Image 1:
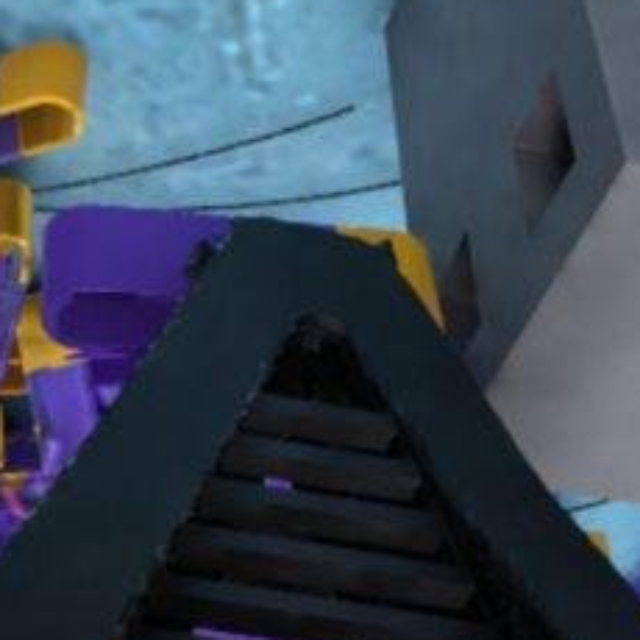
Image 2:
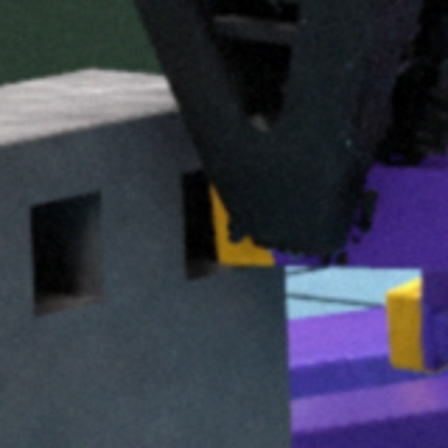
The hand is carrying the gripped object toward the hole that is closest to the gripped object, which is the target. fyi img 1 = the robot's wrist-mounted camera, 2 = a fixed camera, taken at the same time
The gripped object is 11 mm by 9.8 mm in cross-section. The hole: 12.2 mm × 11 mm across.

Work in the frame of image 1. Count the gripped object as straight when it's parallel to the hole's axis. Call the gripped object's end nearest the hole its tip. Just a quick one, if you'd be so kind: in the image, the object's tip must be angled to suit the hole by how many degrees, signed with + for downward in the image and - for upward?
+3°
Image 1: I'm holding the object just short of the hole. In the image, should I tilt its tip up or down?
Down
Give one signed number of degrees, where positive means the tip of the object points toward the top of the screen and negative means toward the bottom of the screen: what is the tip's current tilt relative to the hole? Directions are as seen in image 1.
3
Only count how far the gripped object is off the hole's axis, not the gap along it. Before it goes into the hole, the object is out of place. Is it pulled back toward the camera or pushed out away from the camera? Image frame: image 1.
Pulled back
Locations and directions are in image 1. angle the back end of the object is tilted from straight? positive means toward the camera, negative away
+3°
